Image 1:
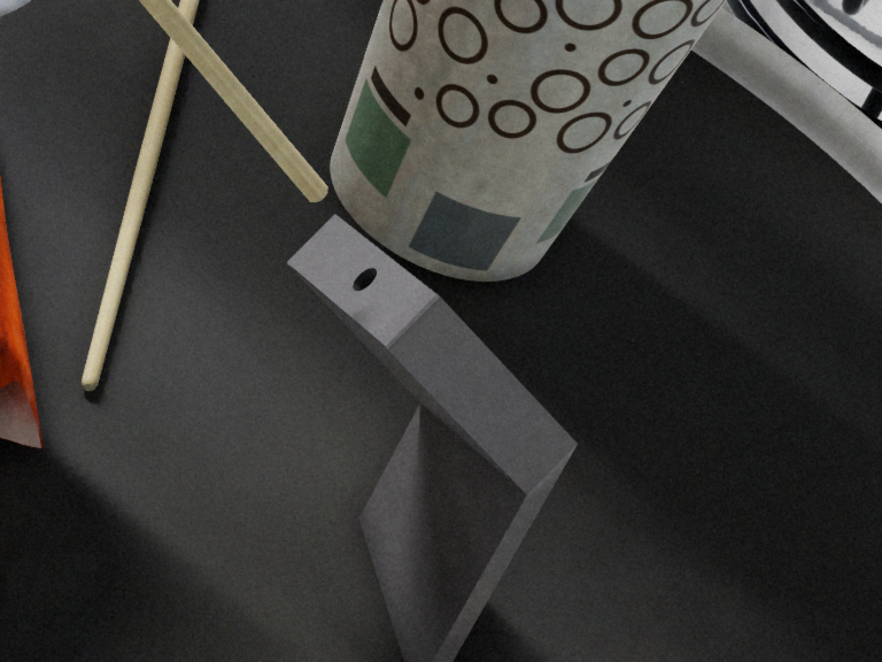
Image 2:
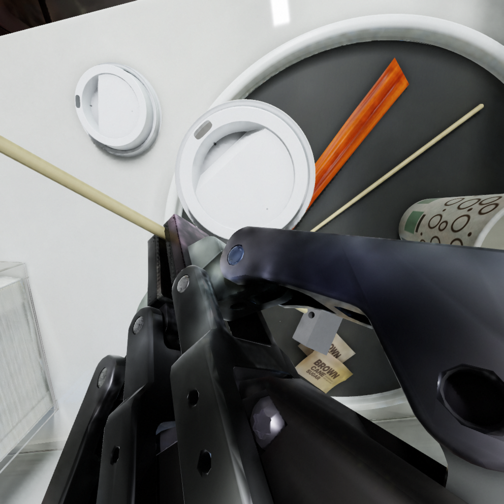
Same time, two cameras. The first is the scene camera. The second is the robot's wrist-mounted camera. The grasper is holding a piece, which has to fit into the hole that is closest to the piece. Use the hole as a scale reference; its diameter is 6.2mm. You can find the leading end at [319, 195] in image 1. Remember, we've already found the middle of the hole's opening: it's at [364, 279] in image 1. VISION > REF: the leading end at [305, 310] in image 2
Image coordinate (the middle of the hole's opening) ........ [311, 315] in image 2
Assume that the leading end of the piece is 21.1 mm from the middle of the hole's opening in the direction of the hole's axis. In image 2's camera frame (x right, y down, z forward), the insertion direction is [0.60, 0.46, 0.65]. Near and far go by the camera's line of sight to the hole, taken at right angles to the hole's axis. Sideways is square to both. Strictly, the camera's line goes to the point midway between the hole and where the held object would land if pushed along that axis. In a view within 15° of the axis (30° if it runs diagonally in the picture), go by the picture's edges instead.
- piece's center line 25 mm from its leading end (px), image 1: [248, 111]
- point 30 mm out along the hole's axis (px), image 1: [273, 183]
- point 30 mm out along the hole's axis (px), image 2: [295, 304]
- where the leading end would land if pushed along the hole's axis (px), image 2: [315, 317]
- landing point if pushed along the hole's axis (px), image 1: [383, 262]

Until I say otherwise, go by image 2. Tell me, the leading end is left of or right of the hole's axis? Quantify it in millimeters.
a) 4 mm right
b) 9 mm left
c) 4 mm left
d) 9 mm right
a

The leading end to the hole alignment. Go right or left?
left

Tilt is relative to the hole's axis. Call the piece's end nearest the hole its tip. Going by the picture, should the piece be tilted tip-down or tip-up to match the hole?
tip-down

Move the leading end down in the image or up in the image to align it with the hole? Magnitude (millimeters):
3 mm up
